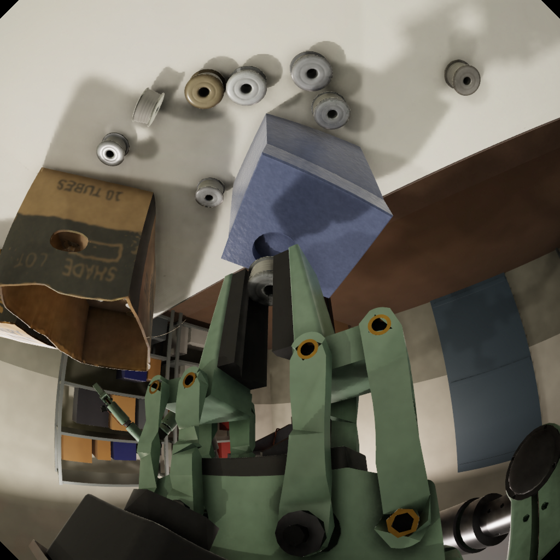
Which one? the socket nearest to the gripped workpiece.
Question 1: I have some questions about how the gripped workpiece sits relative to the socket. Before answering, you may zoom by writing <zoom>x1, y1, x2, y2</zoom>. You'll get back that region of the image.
<zoom>220, 190, 330, 300</zoom>
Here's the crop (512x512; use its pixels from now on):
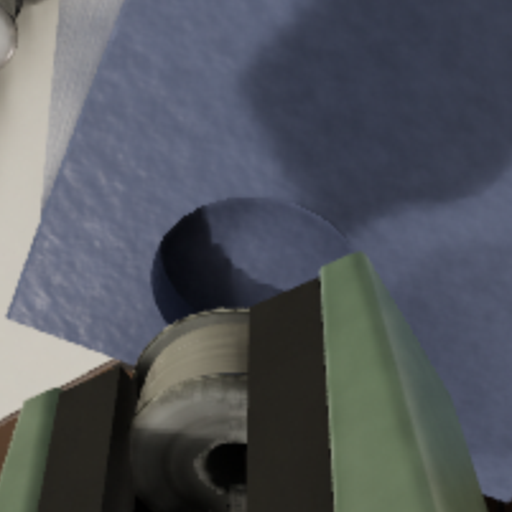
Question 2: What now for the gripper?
Tilt the gripped workpiece's rear end 4° left, pivoting on its leading end. Shift the gripped workpiece 1.8 mm away from the camera. Then guide it straight in.
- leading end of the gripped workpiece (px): [238, 388]
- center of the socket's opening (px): [256, 287]
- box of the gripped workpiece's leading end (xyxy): [132, 303, 343, 463]
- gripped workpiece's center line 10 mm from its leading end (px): [235, 454]
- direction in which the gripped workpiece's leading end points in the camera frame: [0.00, -0.67, 0.75]
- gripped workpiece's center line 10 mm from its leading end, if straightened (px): [227, 454]
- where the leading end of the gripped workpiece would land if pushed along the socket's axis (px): [255, 274]
